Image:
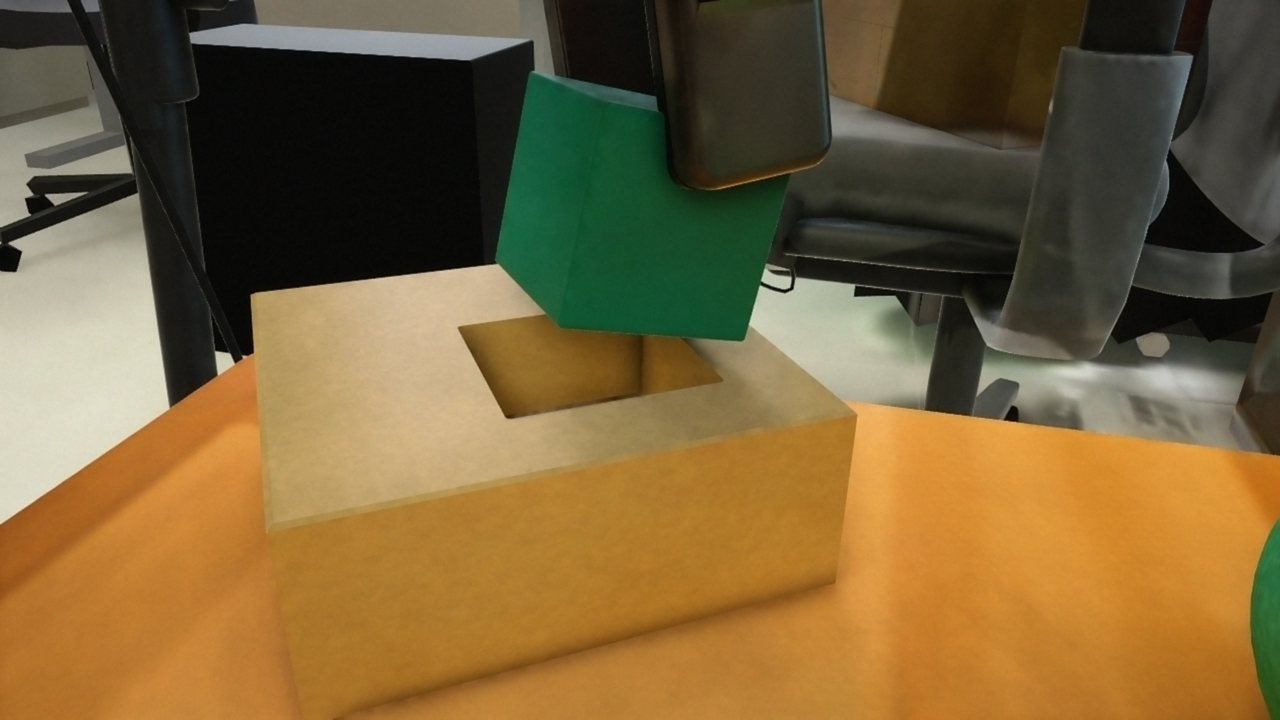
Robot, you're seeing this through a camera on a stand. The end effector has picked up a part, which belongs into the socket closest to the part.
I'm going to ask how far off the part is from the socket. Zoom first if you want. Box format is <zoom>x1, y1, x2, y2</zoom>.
<zoom>360, 0, 900, 540</zoom>
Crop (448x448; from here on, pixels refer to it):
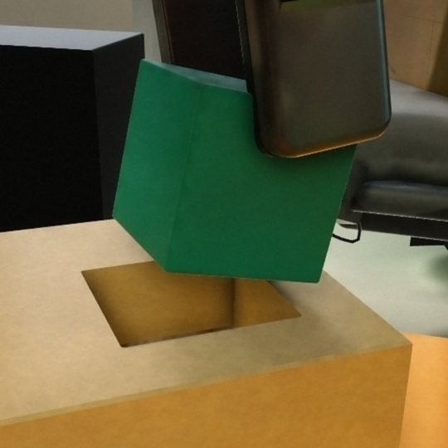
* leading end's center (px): (211, 249)
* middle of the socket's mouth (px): (185, 292)
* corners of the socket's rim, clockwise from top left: (79, 270), (234, 249), (303, 316), (121, 348)
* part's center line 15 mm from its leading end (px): (230, 168)
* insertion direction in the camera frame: [-0.01, 0.90, 0.44]
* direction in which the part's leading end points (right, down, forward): [-0.22, 0.92, 0.32]
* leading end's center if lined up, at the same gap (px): (184, 255)
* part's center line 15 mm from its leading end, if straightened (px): (211, 169)
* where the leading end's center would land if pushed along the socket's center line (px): (211, 286)
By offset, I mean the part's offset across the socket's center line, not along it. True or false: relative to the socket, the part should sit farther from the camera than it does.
False
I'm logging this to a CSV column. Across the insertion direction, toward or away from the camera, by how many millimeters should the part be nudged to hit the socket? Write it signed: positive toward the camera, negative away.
2.5
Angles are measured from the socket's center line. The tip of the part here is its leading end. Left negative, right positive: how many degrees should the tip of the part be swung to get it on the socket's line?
12°
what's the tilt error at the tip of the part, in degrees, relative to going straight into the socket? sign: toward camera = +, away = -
+6°
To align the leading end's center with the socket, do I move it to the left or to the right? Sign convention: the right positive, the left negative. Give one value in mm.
-4.8
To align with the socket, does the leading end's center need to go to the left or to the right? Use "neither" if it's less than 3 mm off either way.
left
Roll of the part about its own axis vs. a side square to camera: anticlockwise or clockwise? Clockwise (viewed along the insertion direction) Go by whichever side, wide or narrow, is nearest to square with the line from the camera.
anticlockwise
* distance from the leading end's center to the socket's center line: 5.4 mm
